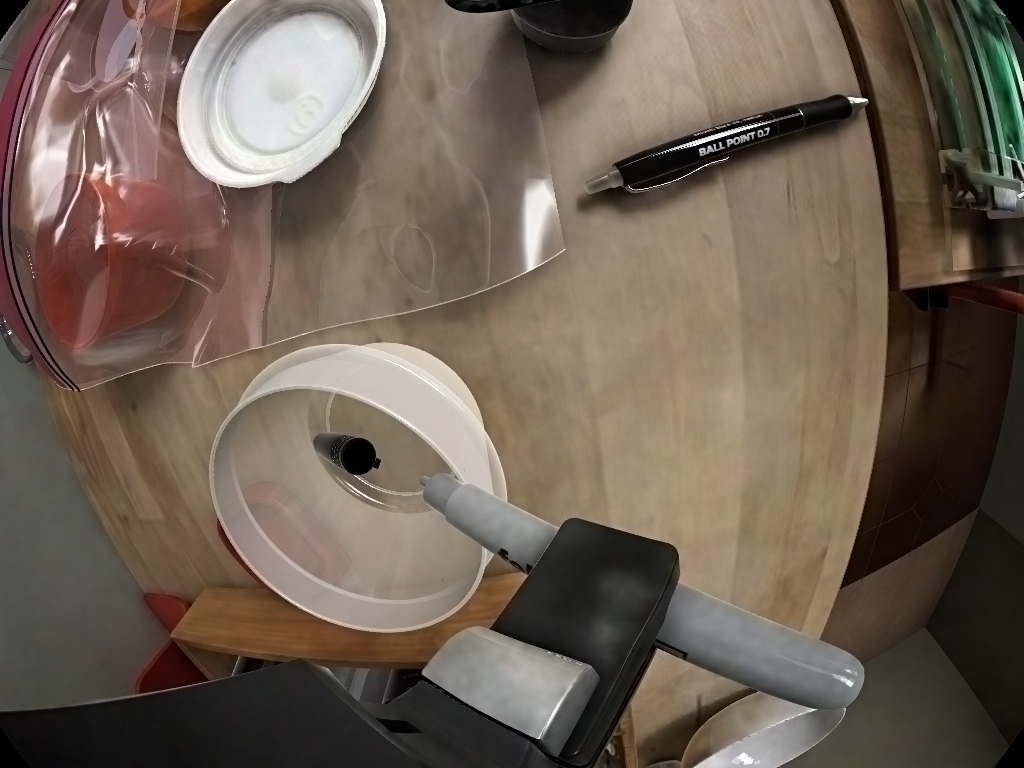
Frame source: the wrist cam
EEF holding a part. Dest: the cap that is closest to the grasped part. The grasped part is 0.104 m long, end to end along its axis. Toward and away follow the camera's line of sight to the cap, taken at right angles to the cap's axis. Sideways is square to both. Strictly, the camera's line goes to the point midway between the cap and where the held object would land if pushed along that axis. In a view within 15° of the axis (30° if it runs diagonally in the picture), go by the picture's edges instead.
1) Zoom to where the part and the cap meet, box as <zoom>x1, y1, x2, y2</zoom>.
<zoom>300, 370, 510, 580</zoom>
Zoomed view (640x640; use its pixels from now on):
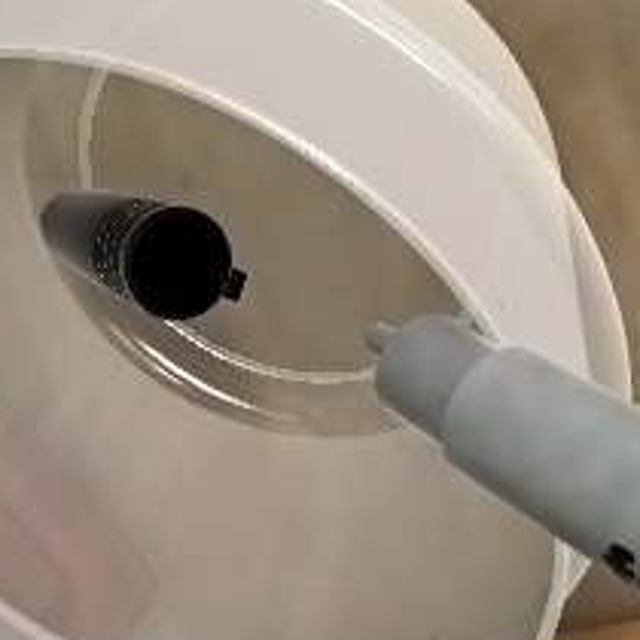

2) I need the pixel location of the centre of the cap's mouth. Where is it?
(180, 264)

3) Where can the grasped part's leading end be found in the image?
(370, 334)

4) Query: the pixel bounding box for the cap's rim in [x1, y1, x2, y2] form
[132, 214, 226, 315]

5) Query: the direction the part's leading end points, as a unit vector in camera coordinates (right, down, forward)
[-0.72, -0.20, 0.67]

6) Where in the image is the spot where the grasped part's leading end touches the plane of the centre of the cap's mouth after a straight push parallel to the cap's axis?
(221, 281)

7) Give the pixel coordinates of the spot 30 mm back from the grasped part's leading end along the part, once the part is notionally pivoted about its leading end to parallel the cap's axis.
(584, 403)

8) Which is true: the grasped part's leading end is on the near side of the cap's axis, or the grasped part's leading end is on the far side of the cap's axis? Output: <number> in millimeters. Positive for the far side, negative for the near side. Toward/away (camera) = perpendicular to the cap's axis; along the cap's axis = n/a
5.1

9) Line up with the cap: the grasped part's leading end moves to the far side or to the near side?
near side

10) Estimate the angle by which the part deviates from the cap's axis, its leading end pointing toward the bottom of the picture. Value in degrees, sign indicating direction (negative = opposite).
-9.3

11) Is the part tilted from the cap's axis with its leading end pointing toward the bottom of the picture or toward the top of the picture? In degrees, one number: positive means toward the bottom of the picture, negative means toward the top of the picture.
-9.3

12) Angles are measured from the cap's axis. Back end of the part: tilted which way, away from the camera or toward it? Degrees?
Away from the camera, 12.1°

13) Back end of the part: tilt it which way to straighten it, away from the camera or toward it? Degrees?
Toward the camera, 12.1°

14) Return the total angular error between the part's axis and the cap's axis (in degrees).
15.2°

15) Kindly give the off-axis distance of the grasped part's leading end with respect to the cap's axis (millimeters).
5.1 mm
